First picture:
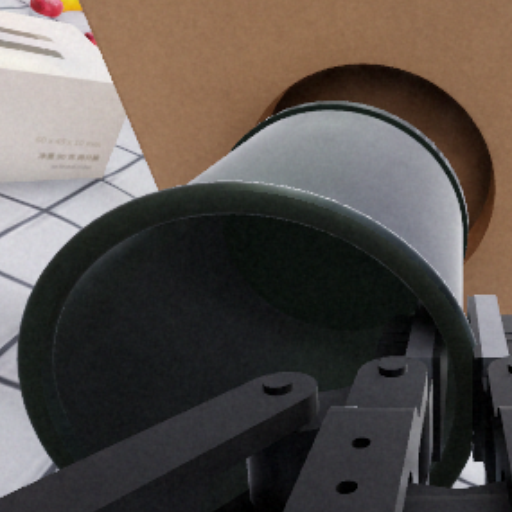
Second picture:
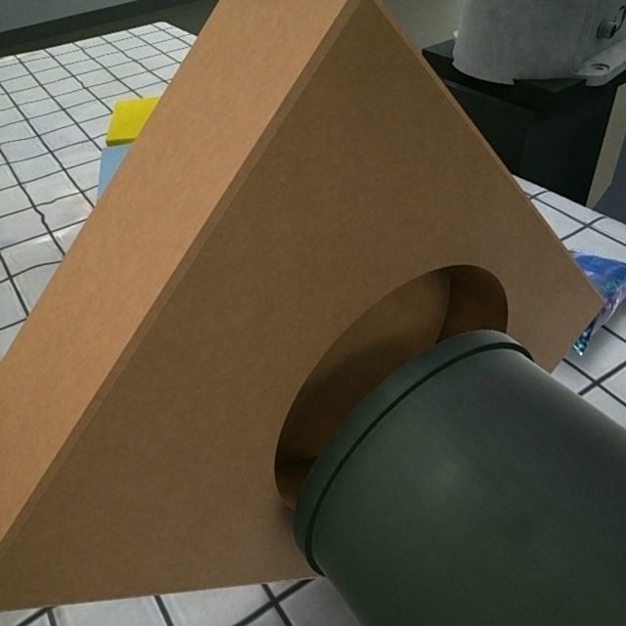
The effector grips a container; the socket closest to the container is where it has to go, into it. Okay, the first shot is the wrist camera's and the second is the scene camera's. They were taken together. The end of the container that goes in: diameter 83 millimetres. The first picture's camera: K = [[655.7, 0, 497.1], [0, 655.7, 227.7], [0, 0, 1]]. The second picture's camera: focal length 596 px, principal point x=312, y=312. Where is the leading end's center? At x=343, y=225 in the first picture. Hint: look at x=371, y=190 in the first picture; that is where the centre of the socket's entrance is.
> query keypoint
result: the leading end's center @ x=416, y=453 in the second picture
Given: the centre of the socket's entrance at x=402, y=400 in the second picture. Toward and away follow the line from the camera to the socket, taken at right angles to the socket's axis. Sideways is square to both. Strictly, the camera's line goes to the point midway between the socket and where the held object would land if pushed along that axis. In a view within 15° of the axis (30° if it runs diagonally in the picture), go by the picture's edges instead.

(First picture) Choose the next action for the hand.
Shift the container 4.6 mm right and 11.3 mm toward the camera. Then push it straight in.
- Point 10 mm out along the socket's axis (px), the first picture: x=367, y=200
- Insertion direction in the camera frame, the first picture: [-0.07, -0.38, 0.92]
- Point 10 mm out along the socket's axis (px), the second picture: x=427, y=422
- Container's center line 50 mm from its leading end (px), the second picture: x=563, y=601
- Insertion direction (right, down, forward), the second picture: [-0.58, -0.51, 0.64]
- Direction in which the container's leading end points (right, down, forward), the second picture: [-0.56, -0.52, 0.64]
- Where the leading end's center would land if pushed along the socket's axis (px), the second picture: x=393, y=431
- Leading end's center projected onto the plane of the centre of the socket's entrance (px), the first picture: x=347, y=214
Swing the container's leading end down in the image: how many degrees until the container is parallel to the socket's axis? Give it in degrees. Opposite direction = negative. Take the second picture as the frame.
1.3
